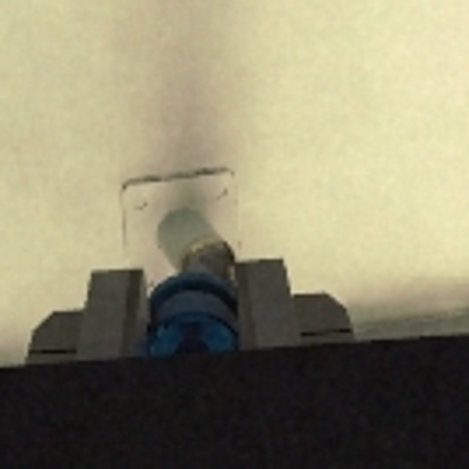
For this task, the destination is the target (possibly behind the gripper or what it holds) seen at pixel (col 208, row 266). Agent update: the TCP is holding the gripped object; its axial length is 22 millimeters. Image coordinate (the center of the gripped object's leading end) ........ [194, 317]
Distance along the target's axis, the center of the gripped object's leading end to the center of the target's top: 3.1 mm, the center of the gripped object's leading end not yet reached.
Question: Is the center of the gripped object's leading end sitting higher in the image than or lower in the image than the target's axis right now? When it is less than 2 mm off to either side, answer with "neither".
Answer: Lower
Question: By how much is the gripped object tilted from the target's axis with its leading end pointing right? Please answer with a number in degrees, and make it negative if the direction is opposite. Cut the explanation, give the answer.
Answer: 13
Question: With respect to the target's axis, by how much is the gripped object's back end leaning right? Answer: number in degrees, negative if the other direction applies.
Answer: -13
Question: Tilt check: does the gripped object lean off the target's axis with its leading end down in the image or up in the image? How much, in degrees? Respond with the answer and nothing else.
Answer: Up, 1 degree
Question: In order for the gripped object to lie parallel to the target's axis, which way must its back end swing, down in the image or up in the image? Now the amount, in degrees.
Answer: Up, 1 degree
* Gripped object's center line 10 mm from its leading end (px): [193, 346]
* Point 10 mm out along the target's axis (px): [225, 290]
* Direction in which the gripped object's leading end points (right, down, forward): [-0.02, -0.19, 0.98]
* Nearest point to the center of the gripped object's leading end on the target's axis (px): [213, 273]
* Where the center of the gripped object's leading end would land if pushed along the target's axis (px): [189, 310]
